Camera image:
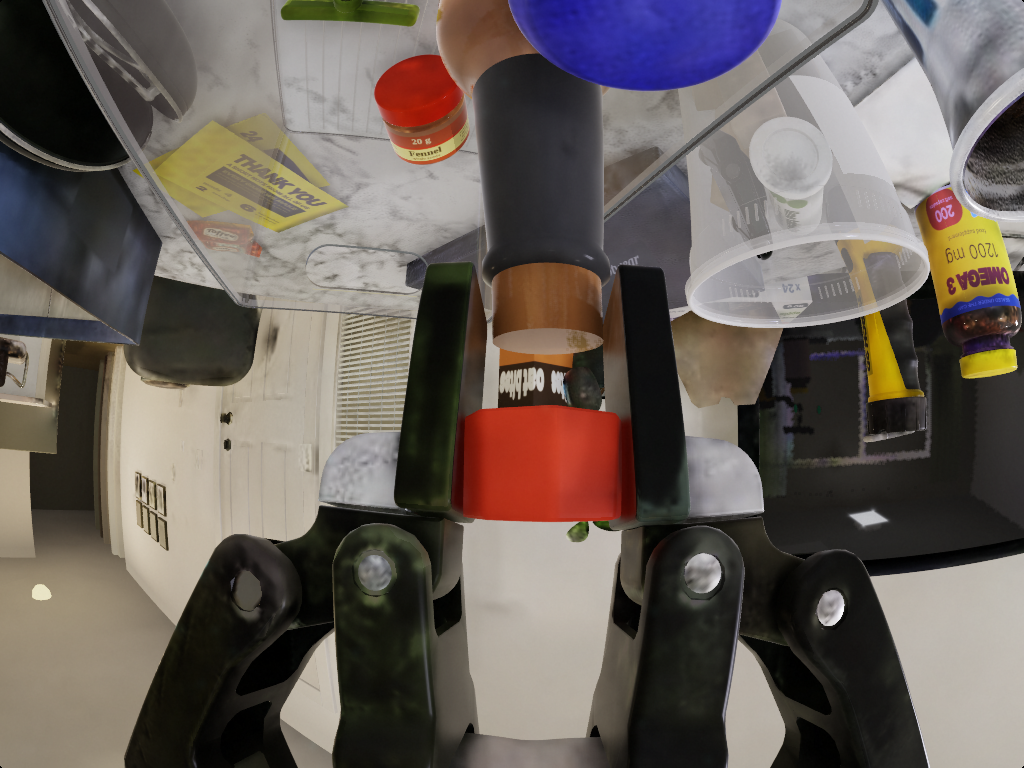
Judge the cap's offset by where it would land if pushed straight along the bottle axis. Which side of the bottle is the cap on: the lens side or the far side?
the lens side

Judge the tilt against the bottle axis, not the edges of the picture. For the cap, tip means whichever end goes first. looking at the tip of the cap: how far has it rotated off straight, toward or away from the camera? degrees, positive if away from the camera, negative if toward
+7°

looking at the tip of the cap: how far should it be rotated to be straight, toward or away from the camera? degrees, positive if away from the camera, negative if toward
-7°

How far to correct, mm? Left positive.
-0.9 mm
